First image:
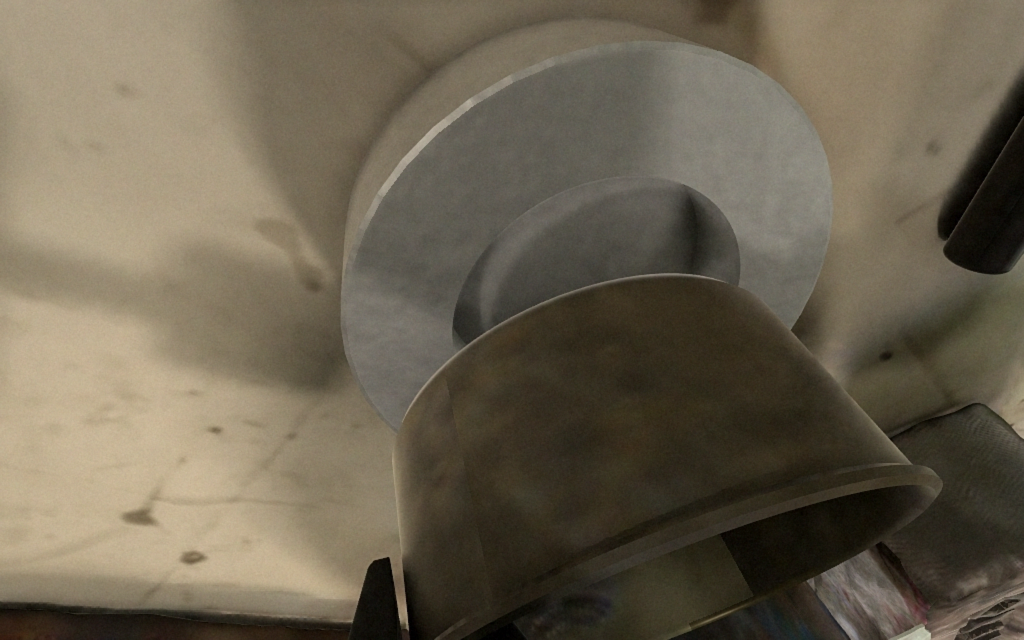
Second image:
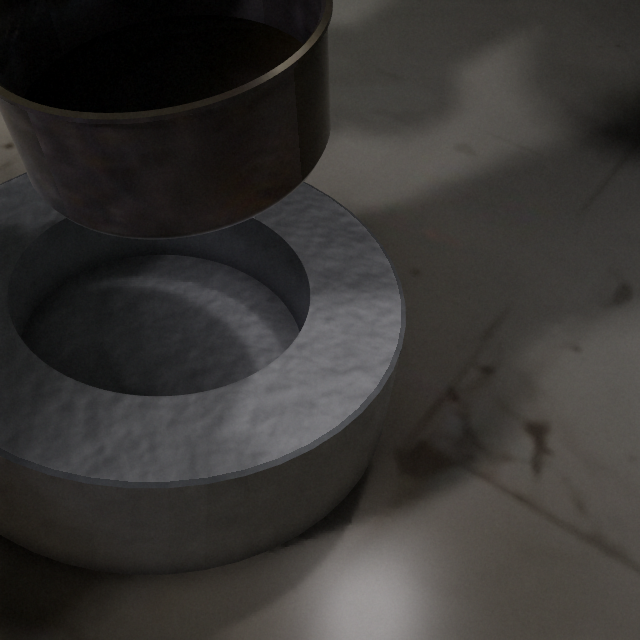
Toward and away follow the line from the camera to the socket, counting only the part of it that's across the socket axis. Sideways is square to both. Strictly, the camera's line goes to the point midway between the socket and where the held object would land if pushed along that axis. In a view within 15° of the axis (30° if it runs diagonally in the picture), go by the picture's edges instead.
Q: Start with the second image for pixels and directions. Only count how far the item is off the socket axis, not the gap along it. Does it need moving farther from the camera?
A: No.

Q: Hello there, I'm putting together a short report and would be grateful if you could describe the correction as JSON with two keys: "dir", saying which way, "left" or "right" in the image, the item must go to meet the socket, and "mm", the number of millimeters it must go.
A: {"dir": "left", "mm": 5}

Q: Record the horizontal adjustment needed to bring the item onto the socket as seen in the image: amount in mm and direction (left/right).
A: 5 mm left

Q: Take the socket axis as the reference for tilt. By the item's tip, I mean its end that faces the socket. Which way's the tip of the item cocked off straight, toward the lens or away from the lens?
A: Away

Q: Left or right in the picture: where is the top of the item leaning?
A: Left

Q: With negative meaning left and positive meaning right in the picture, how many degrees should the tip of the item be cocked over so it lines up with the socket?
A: -10°

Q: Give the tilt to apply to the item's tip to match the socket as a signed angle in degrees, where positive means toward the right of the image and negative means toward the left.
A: -10°
